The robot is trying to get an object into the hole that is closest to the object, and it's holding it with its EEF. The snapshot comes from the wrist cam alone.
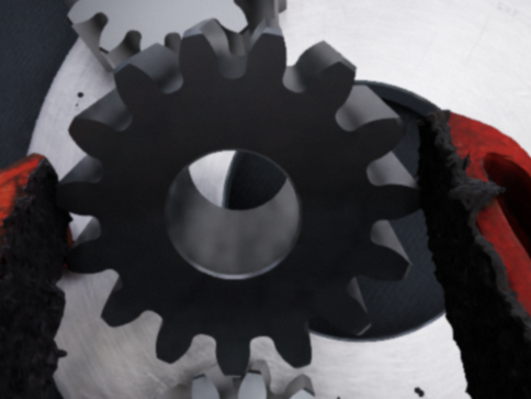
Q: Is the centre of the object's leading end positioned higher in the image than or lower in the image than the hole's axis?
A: Higher

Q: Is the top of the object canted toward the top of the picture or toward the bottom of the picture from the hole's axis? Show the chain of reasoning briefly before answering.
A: Bottom at [238, 161]
20 mm back along its center line: [234, 201]
If it were straight, that would be at [226, 126]
The difference has a component of 72.1 px toward the bottom of the picture
At about 8.05 px/mm, that's 72.1 / 8.05 = 9.0 mm
Its top leans asin(9.0 / 20) = 27° that way, so its bottom points toward the top of the picture
Answer: Down

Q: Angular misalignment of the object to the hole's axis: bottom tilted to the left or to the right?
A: Left

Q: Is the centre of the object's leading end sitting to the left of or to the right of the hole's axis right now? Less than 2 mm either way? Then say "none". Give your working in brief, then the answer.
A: Bottom at [238, 161], hole at [353, 206]
Gap along the axis ≈ 35.0 mm
Pushed straight in, it lands at [251, 199]
Its miss has a component of 101.3 px to the left
Scale that way ≈ 5.15 px/mm
Offset = 101.3 / 5.15 = 19.7 mm
Answer: Left

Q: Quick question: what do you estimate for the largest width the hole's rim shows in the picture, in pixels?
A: 268

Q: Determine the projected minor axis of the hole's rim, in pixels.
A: 254

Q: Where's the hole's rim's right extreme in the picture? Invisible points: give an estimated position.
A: [491, 203]

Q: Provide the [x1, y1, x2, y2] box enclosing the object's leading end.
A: [101, 17, 384, 291]

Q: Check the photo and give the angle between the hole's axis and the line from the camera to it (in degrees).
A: 10

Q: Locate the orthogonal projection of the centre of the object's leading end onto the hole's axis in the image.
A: [374, 170]
